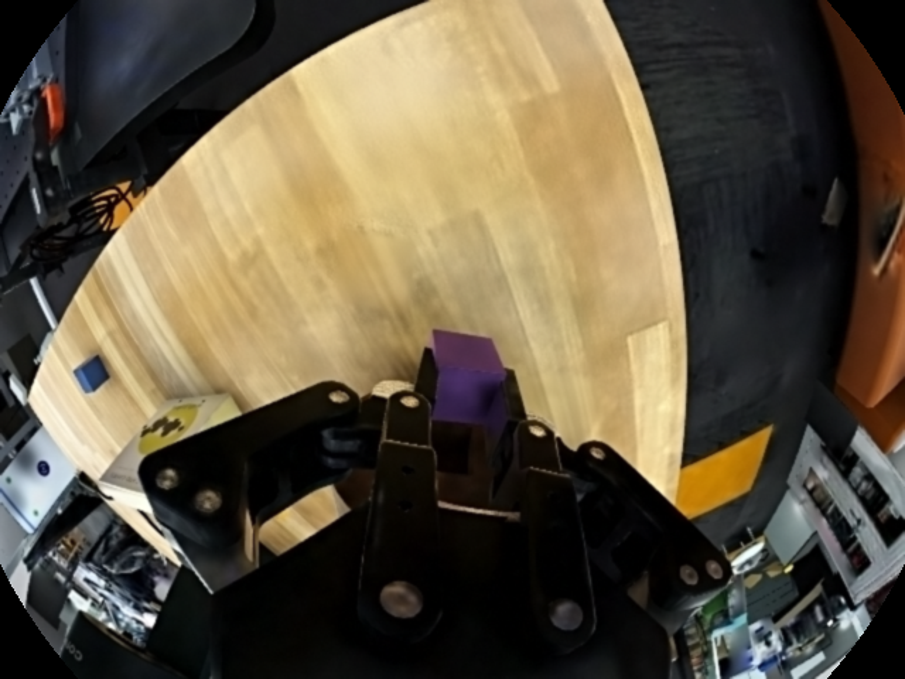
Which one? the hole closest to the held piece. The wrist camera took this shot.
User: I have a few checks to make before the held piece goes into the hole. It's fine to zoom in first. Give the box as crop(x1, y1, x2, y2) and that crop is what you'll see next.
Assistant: crop(370, 300, 550, 480)
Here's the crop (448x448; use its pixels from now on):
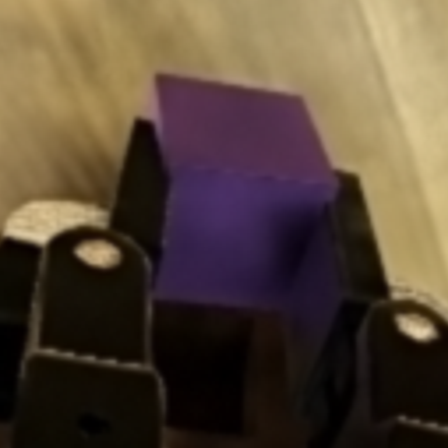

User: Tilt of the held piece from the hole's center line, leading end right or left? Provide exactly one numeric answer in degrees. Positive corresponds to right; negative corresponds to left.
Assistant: -7

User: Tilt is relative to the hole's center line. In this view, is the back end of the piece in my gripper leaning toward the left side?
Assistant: No

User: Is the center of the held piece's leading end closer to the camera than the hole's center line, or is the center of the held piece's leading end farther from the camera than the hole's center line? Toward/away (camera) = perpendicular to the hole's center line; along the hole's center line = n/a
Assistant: Farther

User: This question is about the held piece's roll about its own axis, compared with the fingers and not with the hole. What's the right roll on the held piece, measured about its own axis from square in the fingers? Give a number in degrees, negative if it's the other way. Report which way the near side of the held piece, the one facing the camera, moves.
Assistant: 11

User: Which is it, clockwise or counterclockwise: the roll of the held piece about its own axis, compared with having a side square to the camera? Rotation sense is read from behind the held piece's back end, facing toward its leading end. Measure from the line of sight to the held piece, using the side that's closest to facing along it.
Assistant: Counterclockwise

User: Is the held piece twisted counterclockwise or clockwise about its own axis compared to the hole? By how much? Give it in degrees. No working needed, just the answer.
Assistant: 10° counterclockwise

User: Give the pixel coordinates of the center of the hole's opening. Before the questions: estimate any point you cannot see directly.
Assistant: [174, 364]

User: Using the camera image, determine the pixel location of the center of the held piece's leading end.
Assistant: [202, 252]

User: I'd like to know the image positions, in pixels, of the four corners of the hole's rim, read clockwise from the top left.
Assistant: [102, 298], [256, 317], [257, 437], [79, 416]

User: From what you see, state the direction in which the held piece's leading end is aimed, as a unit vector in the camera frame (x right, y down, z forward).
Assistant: [-0.25, 0.84, 0.48]

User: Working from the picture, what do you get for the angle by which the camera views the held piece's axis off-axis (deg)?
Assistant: 51

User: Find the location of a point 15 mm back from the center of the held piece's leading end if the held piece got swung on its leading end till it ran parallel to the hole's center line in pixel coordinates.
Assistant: [213, 178]

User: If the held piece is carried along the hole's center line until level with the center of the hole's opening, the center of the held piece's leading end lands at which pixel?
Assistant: [192, 313]
